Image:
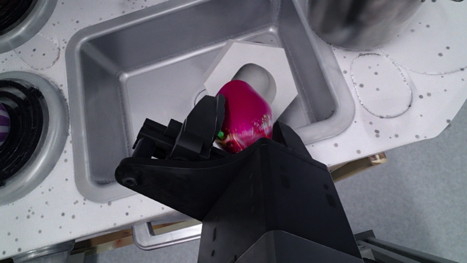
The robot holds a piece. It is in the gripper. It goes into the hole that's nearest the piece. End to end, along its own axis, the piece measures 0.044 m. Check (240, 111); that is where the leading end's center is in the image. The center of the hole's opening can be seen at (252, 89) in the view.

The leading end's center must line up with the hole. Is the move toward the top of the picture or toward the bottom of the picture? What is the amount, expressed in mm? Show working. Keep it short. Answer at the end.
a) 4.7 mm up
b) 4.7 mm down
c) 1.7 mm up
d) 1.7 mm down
Leading end at (240, 111), hole at (252, 89)
Gap along the axis ≈ 59.9 mm
Pushed straight in, it lands at (228, 88)
Its miss has a component of 2.0 px toward the top of the picture
Scale that way ≈ 1.15 px/mm
Offset = 2.0 / 1.15 = 1.7 mm
So: d

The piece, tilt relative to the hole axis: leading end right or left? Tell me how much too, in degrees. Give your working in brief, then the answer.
Leading end at (240, 111)
30 mm back along its center line: (241, 137)
If it were straight, that would be at (248, 128)
The difference has a component of 7.5 px left
At about 1.79 px/mm, that's 7.5 / 1.79 = 4.2 mm
Its back end leans asin(4.2 / 30) = 8° that way, so its leading end points right
So: Right, 8°

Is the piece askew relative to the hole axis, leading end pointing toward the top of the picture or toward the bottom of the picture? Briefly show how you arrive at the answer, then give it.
Leading end at (240, 111)
30 mm back along its center line: (241, 137)
If it were straight, that would be at (248, 128)
The difference has a component of 8.5 px toward the bottom of the picture
At about 1.67 px/mm, that's 8.5 / 1.67 = 5.1 mm
Its back end leans asin(5.1 / 30) = 10° that way, so its leading end points toward the top of the picture
So: Up
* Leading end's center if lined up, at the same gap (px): (270, 112)
